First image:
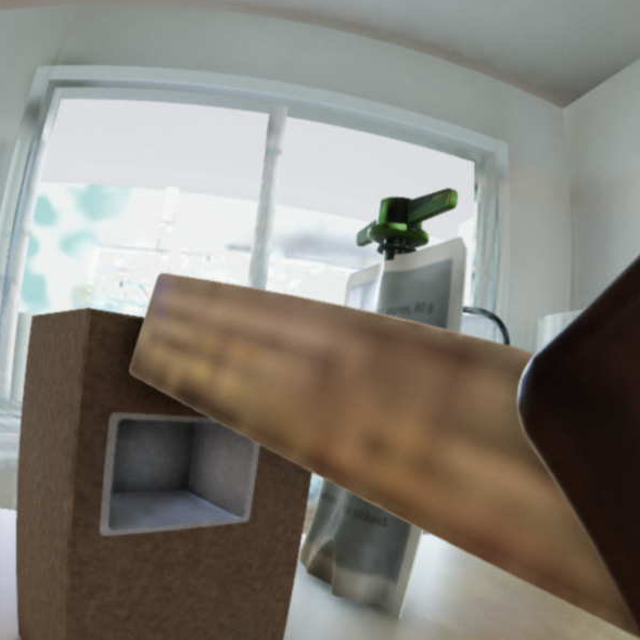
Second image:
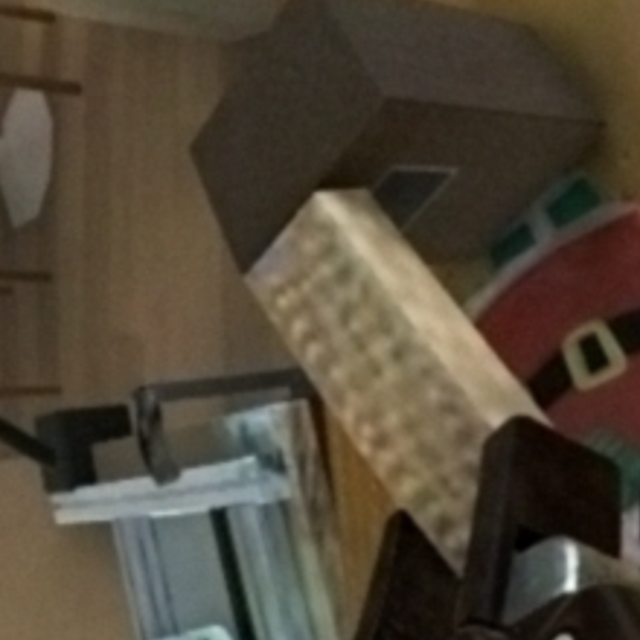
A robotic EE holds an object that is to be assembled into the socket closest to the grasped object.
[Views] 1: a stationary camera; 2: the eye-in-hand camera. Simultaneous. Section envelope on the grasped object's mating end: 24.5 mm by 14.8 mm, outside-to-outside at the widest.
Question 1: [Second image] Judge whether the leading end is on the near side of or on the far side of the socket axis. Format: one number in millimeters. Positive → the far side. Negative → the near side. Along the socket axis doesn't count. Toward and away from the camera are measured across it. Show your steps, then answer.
The second image: leading end at (303, 233), socket at (385, 214)
The first image: leading end at (208, 340), socket at (187, 474)
Let g be the gap along the axis, d the offset away from the second image's camera, and s the offset to the right in the second image
s ≈ -15.3 mm
In the second image it looks -4.1 mm out along the axis: 0.9 g + 0.44 d + 0.02 s = -4.1
In the first image it looks -19.5 mm across the axis (down is positive): 0.94 d + 0.34 s = -19.5
Solving: g = 3.2 mm, d = -15.2 mm
=> -15.2
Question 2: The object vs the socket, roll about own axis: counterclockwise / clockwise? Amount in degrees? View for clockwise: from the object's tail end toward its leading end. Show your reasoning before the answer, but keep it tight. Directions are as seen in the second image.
Across its leading end, its midline runs from (268, 274) to (341, 188)
Matched to the socket, that would run from (272, 274) to (337, 188)
So it's rolled about 5° clockwise
=> clockwise, 5°
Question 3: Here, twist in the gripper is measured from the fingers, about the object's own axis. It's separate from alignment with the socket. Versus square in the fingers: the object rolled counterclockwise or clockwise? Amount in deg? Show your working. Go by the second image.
Across its leading end, its midline runs from (268, 274) to (341, 188)
Square in the fingers, that would run from (273, 273) to (336, 188)
So it's rolled about 6° clockwise
=> clockwise, 6°
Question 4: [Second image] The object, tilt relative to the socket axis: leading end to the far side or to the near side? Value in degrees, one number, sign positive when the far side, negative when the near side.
-6
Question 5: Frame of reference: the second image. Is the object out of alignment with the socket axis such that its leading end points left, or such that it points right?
left
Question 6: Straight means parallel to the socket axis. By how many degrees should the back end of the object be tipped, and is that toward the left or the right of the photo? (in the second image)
9°, toward the left.
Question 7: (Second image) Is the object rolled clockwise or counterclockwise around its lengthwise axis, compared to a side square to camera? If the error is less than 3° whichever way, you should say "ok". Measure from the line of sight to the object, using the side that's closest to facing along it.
counterclockwise
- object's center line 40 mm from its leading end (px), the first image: (449, 428)
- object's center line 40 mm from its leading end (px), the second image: (433, 410)
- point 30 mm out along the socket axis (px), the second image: (455, 341)
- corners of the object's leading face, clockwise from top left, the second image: (314, 190), (366, 186), (294, 270), (240, 279)
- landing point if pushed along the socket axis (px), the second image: (296, 218)
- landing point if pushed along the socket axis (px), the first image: (196, 340)
